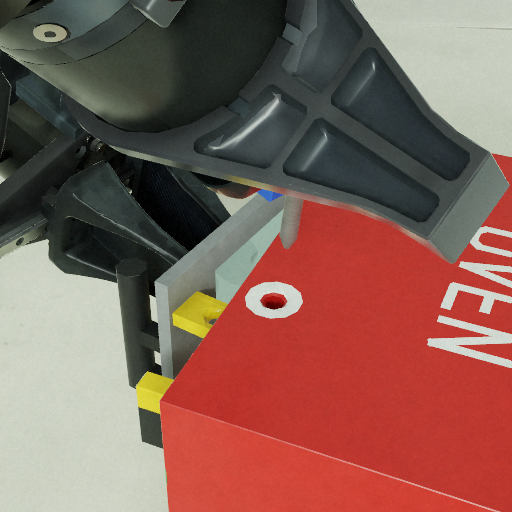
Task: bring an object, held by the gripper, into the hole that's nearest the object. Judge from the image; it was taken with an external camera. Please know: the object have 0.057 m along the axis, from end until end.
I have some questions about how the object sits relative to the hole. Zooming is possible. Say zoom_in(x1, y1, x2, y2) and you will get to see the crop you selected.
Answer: zoom_in(210, 140, 380, 310)
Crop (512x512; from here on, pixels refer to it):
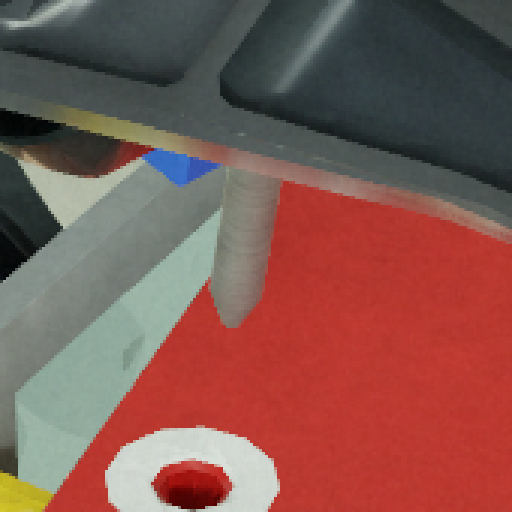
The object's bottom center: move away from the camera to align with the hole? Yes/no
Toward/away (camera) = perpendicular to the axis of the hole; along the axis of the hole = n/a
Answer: Yes
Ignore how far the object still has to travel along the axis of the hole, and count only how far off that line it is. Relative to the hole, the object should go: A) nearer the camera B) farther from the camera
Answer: B
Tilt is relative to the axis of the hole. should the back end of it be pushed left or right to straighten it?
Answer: left
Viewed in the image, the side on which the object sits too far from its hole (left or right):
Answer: Right
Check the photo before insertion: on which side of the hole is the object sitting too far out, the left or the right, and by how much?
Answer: The right, 4.0 mm
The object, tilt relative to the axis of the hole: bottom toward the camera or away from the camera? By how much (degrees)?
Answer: Away, 7°
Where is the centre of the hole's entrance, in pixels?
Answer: [192, 480]
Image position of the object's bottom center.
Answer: [230, 323]
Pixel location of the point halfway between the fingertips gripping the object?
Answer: [336, 13]
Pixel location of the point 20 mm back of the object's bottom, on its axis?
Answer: [252, 186]
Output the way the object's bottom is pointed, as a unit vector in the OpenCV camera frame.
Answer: [-0.10, 0.72, 0.68]
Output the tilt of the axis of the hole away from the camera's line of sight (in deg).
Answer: 51°
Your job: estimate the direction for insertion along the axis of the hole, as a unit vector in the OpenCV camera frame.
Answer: [0.00, 0.80, 0.60]
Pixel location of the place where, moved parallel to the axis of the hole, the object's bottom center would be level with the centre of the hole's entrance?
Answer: [225, 492]
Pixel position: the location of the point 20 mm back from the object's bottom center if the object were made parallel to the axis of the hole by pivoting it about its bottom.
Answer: [235, 172]
